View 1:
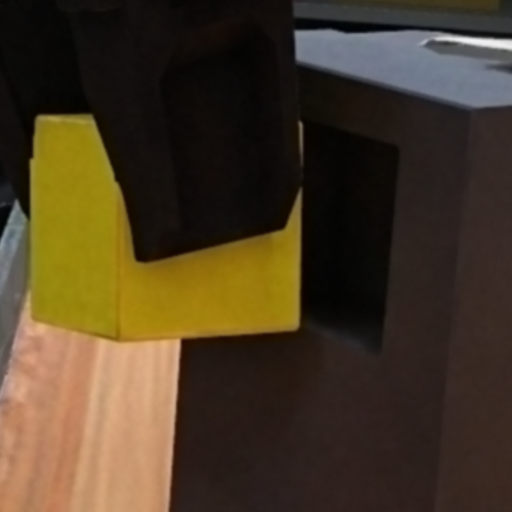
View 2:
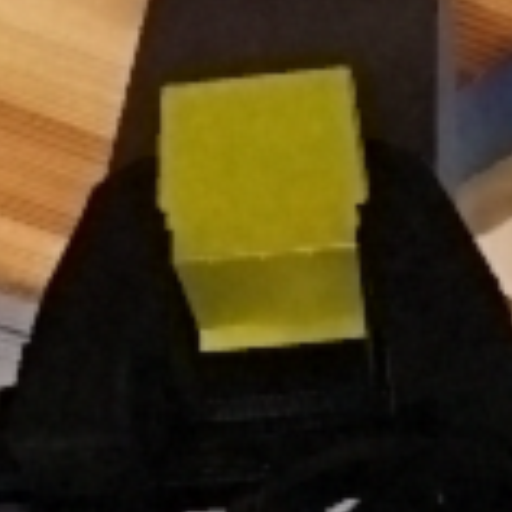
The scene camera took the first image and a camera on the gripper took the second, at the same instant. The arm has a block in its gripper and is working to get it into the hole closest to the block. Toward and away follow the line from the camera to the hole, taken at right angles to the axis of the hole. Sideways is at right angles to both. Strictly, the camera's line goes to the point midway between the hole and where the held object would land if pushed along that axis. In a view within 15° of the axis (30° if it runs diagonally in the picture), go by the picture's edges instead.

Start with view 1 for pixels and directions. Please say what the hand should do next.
Tilt the block's back end 3.2° toward the bottom of the picture and 7.8° to the near side, pivoting on its leading end. Turn it 8.5° clockwise, as seen from its back end. Move the block 2.9 mm toward the bottom of the picture and 8.6 mm to the near side. Then guide it straight in.
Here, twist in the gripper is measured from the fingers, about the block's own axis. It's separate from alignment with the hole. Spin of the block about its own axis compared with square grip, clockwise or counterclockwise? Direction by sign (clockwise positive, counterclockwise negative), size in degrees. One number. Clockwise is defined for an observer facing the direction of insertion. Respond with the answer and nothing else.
0.7
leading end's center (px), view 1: [252, 218]
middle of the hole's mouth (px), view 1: [323, 230]
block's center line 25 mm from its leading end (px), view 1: [98, 224]
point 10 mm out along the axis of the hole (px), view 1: [270, 236]
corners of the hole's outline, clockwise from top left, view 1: [268, 108], [399, 146], [381, 357], [253, 308]
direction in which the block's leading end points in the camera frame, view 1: [0.85, -0.02, 0.52]
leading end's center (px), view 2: [283, 260]
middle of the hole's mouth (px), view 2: [238, 278]
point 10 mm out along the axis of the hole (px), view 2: [220, 248]
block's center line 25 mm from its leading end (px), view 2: [264, 175]
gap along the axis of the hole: 6.0 mm
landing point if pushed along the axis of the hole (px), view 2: [292, 278]
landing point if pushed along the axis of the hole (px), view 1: [283, 214]
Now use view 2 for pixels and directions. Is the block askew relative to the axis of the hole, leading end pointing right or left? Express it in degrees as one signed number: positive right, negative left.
-6.7
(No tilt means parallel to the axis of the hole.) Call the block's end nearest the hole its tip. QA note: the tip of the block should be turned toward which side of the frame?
Right
